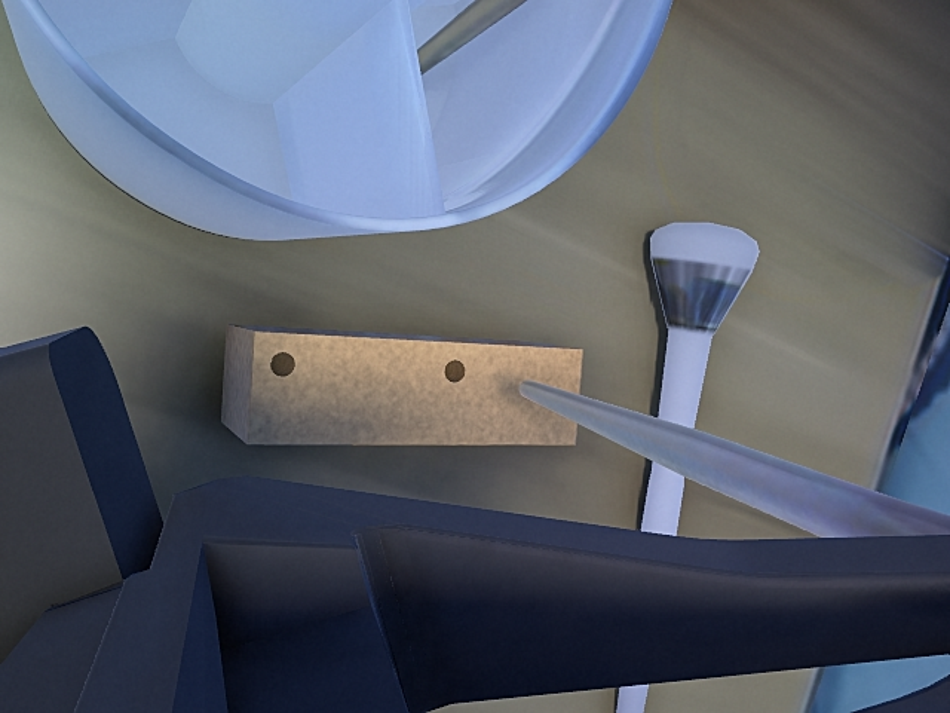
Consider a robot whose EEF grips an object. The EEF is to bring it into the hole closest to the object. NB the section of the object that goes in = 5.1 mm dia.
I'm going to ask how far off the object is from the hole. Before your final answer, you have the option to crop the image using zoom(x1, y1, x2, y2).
zoom(400, 290, 630, 520)
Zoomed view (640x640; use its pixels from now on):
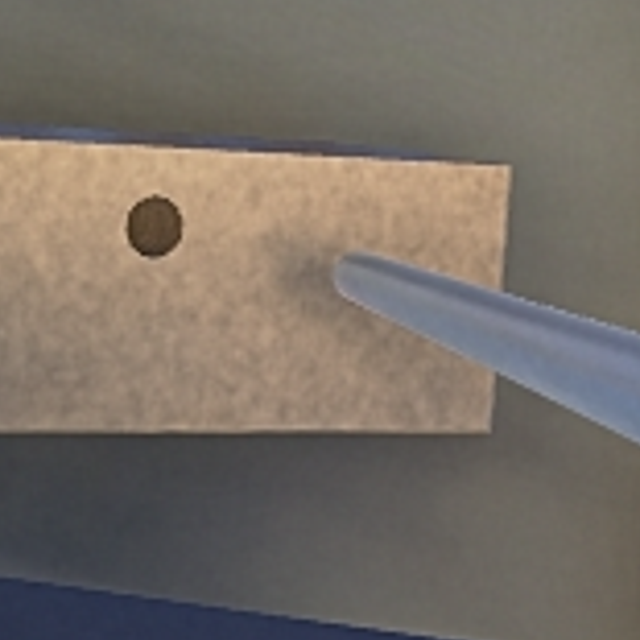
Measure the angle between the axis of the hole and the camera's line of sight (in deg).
24
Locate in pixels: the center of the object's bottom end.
(349, 272)
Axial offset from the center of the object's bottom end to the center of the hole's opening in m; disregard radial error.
0.0330 m
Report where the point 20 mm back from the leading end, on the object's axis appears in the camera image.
(446, 310)
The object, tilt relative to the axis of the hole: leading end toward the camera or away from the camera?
Away
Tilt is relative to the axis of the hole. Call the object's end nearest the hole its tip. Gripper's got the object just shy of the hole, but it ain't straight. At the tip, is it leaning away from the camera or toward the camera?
Away
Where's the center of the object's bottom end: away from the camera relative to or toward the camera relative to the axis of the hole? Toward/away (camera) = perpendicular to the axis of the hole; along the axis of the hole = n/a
Away
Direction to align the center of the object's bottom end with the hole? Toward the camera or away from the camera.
Toward
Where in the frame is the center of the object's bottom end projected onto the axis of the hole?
(316, 263)
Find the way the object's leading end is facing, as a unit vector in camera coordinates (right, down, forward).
[-0.30, -0.11, 0.95]
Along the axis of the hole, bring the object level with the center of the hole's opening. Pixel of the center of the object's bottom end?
(183, 235)
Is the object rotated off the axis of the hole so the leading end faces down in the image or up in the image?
Up
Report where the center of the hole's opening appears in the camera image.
(154, 226)
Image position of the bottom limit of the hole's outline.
(147, 257)
